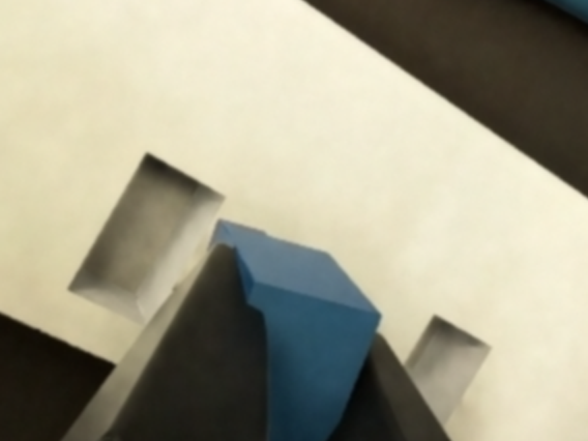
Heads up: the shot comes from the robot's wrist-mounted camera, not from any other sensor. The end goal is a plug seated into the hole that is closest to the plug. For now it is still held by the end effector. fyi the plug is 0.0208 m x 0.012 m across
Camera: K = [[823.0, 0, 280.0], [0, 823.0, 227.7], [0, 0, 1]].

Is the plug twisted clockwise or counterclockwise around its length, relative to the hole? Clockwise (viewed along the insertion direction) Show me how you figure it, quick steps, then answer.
Across its leading end, its midline runs from (195, 283) to (258, 299)
Matched to the hole, that would run from (198, 276) to (255, 305)
So it's rolled about 13° counterclockwise
Final answer: counterclockwise
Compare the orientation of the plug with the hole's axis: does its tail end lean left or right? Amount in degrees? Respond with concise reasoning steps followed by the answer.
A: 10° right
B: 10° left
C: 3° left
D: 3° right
Leading end at (227, 291)
20 mm back along its center line: (262, 370)
If it were straight, that would be at (275, 354)
The difference has a component of 12.6 px left
At about 10.26 px/mm, that's 12.6 / 10.26 = 1.2 mm
Its tail end leans asin(1.2 / 20) = 3° that way, so its leading end points right
Final answer: C
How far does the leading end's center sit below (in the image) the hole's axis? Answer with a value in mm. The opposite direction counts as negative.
1.3
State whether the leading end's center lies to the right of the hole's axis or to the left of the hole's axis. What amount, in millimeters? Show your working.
Leading end at (227, 291), hole at (147, 242)
Gap along the axis ≈ 20.2 mm
Pushed straight in, it lands at (194, 248)
Its miss has a component of 46.5 px right
Scale that way ≈ 7.2 px/mm
Offset = 46.5 / 7.2 = 6.5 mm
Final answer: 6.5 mm right
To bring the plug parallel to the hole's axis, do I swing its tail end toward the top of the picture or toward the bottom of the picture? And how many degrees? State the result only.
4° up
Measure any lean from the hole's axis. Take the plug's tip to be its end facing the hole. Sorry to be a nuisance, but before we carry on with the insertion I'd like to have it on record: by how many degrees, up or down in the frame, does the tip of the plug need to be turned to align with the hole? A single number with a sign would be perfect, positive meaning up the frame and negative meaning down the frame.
-4°
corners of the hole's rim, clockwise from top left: (146, 151), (226, 196), (148, 329), (66, 290)
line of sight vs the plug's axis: 24°
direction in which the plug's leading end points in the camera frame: [-0.23, -0.30, 0.93]
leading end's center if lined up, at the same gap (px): (172, 285)
